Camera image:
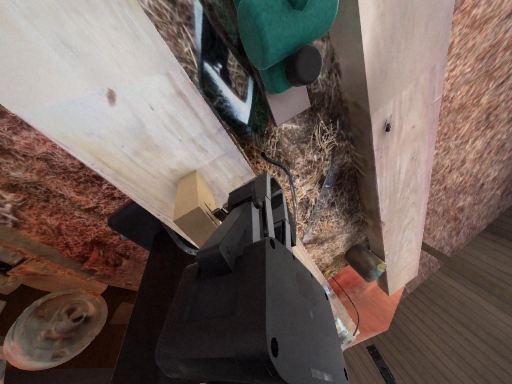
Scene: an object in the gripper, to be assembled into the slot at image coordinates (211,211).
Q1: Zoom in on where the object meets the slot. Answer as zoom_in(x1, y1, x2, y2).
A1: zoom_in(190, 160, 310, 280)
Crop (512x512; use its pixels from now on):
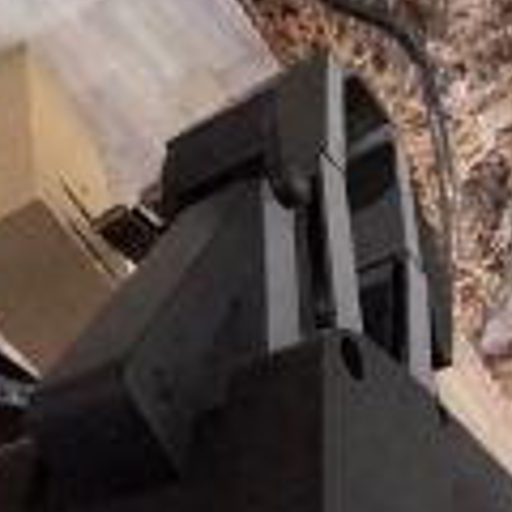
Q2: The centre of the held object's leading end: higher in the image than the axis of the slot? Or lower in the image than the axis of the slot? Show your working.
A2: Leading end at (123, 252), slot at (91, 221)
Gap along the axis ≈ 3.5 mm
Pushed straight in, it lands at (112, 258)
Its miss has a component of 42.3 px down in the image
Scale that way ≈ 3.65 px/mm
Offset = 42.3 / 3.65 = 11.6 mm
Final answer: lower
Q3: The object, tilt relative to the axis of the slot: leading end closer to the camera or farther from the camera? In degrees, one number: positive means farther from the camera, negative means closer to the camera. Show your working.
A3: If it were straight, the object would be seen about 79° from end-on
It's seen about 58° from end-on
Its rear end leans 79 - 58 = 21° closer to the camera, so its leading end points farther from the camera
Final answer: 21
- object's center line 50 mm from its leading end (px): (273, 164)
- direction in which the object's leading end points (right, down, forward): [-0.82, 0.49, 0.29]
